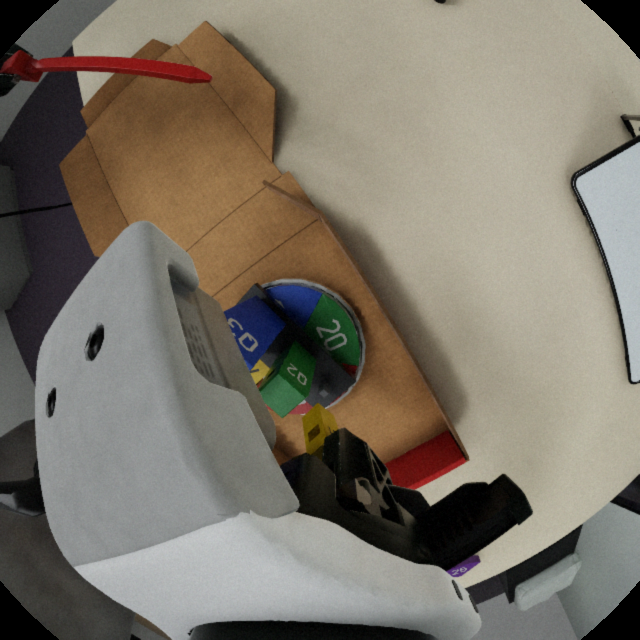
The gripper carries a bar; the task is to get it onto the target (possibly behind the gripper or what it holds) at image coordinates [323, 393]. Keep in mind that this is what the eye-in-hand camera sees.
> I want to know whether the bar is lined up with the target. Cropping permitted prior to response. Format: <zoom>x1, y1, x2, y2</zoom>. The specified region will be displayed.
<zoom>270, 360, 370, 460</zoom>
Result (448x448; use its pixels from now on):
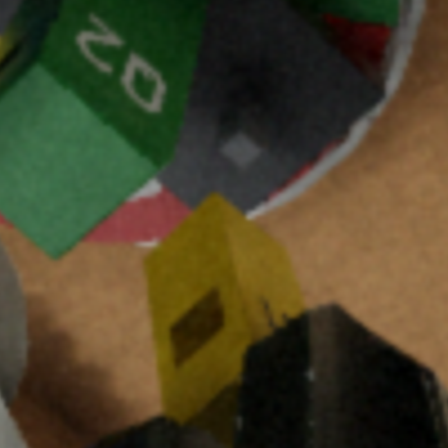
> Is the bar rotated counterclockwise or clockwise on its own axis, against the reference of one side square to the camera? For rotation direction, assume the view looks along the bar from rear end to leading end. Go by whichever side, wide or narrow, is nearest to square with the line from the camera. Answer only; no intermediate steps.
Counterclockwise
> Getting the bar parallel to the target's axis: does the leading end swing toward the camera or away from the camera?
Toward
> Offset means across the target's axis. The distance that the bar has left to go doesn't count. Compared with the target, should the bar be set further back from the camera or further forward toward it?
Further back
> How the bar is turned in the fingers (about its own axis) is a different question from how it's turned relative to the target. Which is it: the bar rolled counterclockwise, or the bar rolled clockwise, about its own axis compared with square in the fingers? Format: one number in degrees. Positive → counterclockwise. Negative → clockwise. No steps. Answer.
9
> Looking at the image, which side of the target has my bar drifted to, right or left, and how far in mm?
Left, 1.7 mm
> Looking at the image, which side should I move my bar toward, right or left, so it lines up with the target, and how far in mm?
Right, 1.7 mm
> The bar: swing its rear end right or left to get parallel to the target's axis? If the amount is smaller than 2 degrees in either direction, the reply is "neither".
Left
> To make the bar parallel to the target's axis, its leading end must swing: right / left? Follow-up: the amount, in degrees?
Right, 10 degrees
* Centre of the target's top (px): (240, 150)
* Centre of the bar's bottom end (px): (215, 254)
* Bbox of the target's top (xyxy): [215, 127, 266, 172]
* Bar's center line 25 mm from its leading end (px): (239, 355)
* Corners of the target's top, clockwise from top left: (215, 149), (240, 127), (266, 150), (241, 172)
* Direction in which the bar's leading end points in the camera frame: [-0.12, -0.17, 0.98]
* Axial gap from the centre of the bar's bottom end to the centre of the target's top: 35.7 mm
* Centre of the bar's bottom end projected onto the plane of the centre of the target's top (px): (232, 136)
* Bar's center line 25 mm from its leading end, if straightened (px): (199, 365)
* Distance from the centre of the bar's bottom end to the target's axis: 2.9 mm
